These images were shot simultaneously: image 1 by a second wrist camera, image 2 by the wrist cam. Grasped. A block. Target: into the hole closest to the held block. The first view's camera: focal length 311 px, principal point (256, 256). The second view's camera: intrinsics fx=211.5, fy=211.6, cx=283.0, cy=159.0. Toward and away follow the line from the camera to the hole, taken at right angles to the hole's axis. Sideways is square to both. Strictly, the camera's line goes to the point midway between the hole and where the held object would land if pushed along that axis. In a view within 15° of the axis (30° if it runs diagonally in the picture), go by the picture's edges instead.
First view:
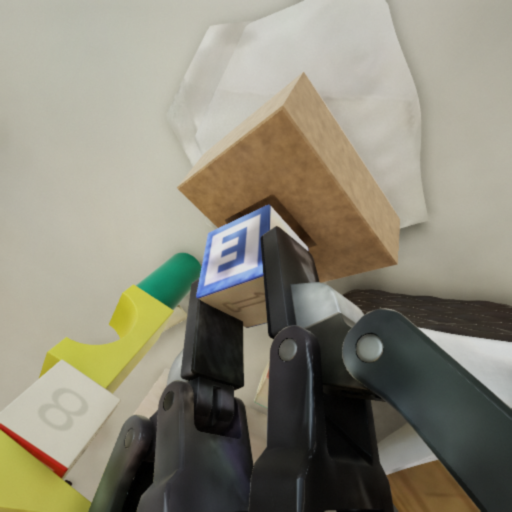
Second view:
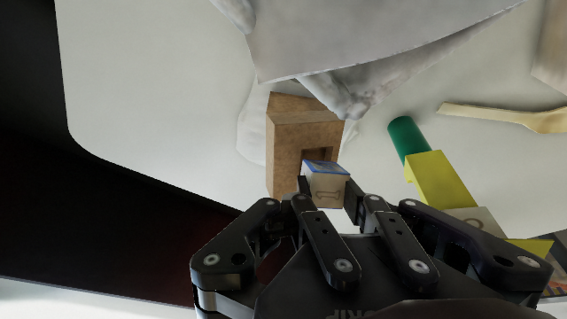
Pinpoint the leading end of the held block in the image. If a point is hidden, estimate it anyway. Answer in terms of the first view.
(258, 240)

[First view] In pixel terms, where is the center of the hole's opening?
(269, 232)

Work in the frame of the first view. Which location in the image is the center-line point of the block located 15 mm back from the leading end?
(257, 270)

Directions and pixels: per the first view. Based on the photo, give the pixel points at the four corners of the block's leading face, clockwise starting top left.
(207, 232), (269, 202), (308, 247), (251, 268)

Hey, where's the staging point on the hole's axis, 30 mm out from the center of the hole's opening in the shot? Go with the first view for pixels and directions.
(247, 283)

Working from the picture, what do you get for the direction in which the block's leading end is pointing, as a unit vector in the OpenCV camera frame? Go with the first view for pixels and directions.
[0.05, -0.80, 0.60]

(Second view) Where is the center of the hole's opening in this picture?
(315, 162)

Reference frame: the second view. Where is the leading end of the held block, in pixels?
(316, 176)

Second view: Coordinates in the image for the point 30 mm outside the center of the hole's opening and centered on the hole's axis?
(331, 181)

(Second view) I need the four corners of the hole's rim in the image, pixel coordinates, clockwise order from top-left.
(301, 149), (333, 146), (328, 174), (298, 179)

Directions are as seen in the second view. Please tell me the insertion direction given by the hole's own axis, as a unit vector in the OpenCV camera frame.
[-0.30, -0.49, 0.82]

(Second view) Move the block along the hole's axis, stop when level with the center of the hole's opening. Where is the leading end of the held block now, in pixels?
(310, 168)

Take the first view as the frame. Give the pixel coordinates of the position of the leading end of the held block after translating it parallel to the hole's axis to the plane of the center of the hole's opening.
(268, 219)

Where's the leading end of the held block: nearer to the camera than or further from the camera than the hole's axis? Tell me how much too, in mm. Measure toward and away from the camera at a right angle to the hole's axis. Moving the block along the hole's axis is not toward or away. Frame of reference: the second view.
2.0 mm further

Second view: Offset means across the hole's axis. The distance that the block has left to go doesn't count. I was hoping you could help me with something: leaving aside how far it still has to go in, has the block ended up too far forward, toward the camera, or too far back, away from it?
back

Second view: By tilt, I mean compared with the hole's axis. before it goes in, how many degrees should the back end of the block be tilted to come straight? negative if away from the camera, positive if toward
-16°

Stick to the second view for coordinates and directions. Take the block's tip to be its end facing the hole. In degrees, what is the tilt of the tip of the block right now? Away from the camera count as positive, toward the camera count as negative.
+16°

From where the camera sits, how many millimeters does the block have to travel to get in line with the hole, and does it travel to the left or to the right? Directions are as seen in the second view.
7.1 mm, to the right

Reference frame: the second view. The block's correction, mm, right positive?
7.1 mm

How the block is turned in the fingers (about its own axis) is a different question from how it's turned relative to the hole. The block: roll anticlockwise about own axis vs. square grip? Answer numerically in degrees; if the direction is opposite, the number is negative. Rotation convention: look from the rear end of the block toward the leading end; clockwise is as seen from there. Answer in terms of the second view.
-7

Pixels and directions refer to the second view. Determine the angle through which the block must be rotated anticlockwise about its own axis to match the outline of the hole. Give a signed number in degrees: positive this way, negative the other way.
8

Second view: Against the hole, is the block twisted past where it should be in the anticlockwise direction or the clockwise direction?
clockwise
